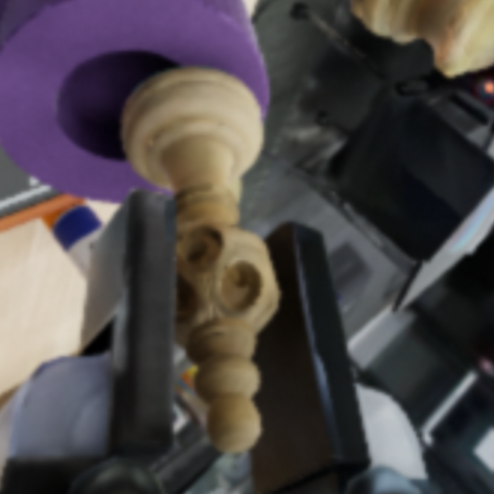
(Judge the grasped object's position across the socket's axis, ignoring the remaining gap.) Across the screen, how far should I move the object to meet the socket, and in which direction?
12.6 mm to the left

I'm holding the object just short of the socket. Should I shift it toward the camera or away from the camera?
I should shift it toward the camera.

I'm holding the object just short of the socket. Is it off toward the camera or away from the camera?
It's off away from the camera.

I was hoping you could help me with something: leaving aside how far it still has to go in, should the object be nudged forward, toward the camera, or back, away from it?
forward
